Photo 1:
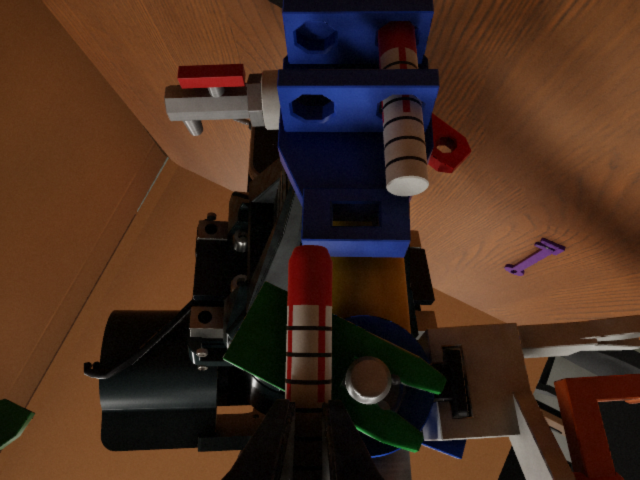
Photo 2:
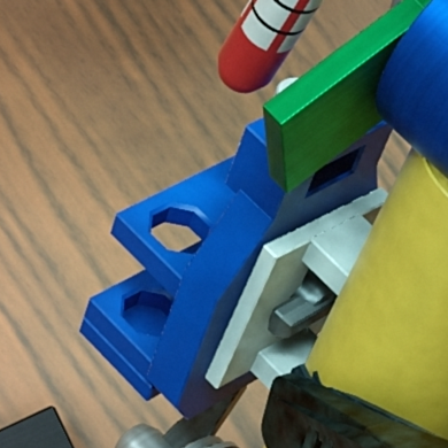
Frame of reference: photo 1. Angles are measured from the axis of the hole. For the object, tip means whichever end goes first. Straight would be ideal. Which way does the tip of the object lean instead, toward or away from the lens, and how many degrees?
Toward the lens, 10°
